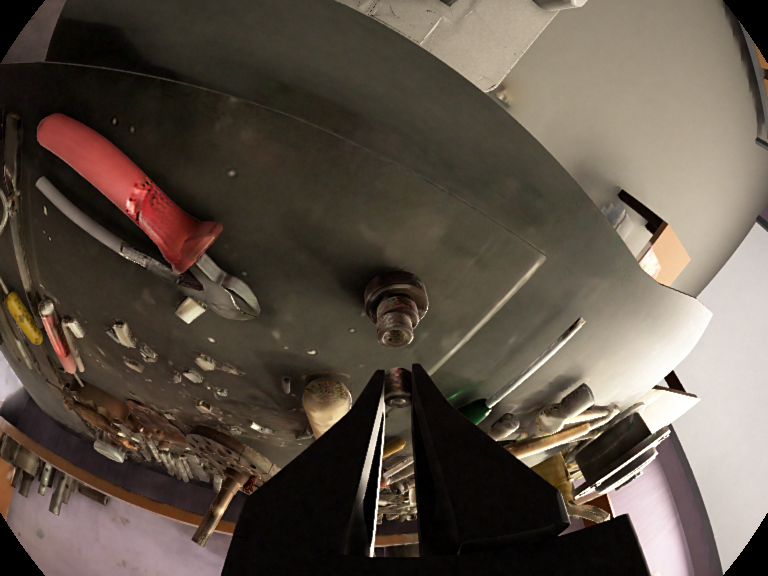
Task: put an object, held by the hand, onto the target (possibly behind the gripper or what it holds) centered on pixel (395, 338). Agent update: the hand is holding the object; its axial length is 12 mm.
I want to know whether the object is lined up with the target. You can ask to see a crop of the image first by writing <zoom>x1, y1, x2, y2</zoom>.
<zoom>340, 290, 470, 420</zoom>
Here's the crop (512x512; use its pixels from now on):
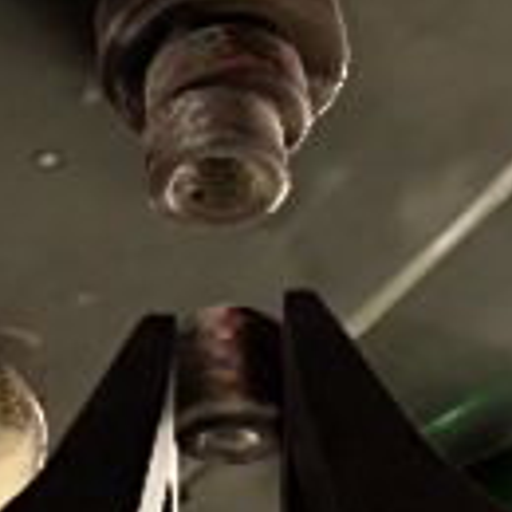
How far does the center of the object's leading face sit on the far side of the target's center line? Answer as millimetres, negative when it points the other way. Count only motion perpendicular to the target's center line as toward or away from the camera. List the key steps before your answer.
Leading end at [229, 332], target at [218, 191]
Gap along the axis ≈ 19.9 mm
Pushed straight on, it lands at [211, 180]
Its miss has a component of 11.2 px toward the camera
Scale that way ≈ 5.9 px/mm
Offset = 11.2 / 5.9 = 1.9 mm
Answer: -1.9
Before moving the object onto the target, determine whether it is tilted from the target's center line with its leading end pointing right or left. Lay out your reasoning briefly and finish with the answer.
Leading end at [229, 332]
10 mm back along its center line: [229, 421]
If it were straight, that would be at [239, 420]
The difference has a component of 9.9 px left
At about 10.76 px/mm, that's 9.9 / 10.76 = 0.9 mm
Its tail end leans asin(0.9 / 10) = 5° that way, so its leading end points right
Answer: Right
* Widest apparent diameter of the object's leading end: 115 px
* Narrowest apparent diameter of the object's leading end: 62 px
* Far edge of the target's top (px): [223, 235]
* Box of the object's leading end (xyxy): [171, 300, 286, 362]
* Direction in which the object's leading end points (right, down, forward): [0.02, -0.66, 0.75]
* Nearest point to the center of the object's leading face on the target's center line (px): [237, 342]
